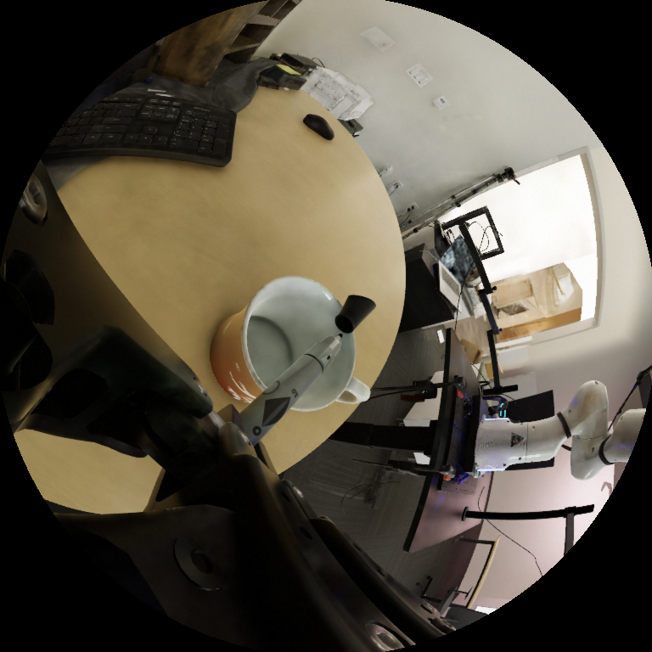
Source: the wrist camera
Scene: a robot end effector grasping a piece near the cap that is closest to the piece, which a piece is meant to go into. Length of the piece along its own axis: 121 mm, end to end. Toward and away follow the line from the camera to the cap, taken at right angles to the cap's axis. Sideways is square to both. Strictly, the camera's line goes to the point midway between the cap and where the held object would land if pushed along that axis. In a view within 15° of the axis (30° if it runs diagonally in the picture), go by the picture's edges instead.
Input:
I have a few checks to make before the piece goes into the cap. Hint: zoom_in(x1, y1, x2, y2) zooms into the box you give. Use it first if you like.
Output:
zoom_in(310, 280, 410, 380)
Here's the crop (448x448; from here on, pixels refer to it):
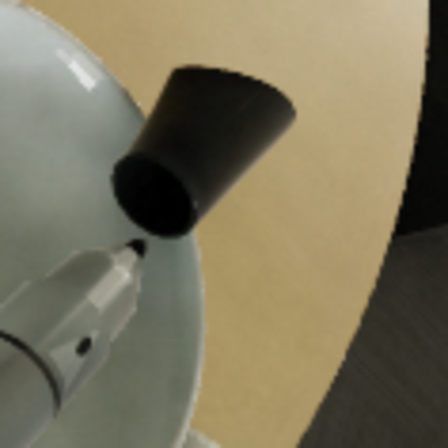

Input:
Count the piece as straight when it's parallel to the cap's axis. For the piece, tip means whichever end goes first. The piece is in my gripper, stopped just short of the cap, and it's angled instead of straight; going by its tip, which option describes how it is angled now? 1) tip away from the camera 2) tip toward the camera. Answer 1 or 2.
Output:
1

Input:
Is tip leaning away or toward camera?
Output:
away

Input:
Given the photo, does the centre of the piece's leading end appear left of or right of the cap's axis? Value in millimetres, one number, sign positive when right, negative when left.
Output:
4

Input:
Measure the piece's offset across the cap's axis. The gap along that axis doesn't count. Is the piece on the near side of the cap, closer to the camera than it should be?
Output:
Yes

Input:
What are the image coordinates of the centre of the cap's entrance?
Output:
[153, 197]

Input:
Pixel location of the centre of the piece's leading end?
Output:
[146, 238]

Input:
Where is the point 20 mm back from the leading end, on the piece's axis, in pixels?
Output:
[77, 309]

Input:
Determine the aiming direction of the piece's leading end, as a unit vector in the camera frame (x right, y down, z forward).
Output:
[0.52, -0.46, 0.72]

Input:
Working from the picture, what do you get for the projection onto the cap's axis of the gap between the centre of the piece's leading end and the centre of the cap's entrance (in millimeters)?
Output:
11

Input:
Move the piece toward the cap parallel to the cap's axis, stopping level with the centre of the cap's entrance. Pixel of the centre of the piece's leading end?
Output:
[181, 202]

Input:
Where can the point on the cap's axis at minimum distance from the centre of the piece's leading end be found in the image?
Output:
[118, 232]

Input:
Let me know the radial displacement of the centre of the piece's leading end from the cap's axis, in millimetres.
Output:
5

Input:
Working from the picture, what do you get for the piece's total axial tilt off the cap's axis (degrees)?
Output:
6
